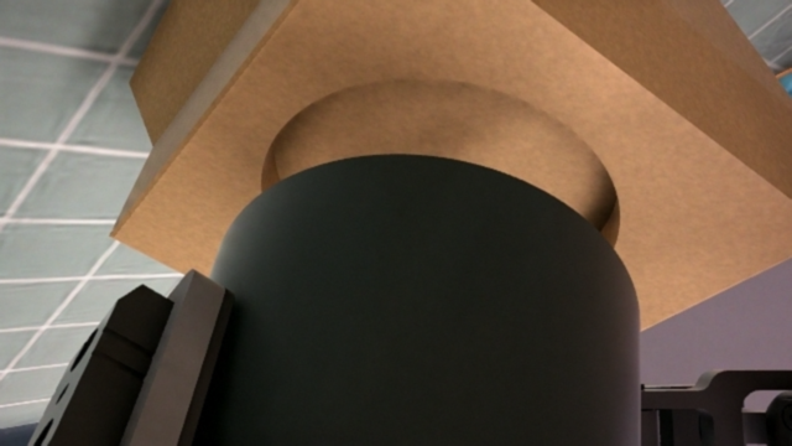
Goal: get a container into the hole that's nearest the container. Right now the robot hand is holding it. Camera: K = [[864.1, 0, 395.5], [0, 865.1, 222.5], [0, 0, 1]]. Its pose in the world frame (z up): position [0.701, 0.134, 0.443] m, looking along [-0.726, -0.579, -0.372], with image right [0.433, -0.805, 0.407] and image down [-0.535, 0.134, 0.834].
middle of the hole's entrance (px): (435, 218)
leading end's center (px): (420, 323)
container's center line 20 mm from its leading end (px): (405, 415)
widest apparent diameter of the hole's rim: 361 px
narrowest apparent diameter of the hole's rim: 240 px
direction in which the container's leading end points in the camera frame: [0.15, -0.66, 0.74]
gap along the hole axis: 35.9 mm
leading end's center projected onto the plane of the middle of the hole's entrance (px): (445, 181)
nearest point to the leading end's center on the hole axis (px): (411, 357)
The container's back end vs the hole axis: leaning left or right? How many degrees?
0°
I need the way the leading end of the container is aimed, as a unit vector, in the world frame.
[-0.12, -0.63, -0.77]
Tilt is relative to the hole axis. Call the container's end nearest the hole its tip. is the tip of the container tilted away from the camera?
yes
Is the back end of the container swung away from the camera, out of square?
No
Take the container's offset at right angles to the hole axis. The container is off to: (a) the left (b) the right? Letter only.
b
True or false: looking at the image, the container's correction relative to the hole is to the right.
False
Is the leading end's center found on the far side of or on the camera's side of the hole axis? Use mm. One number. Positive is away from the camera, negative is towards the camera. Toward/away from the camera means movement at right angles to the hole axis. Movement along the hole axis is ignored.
-11.9
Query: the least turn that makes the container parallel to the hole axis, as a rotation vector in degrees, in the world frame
[3, -5, 4]
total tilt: 7°
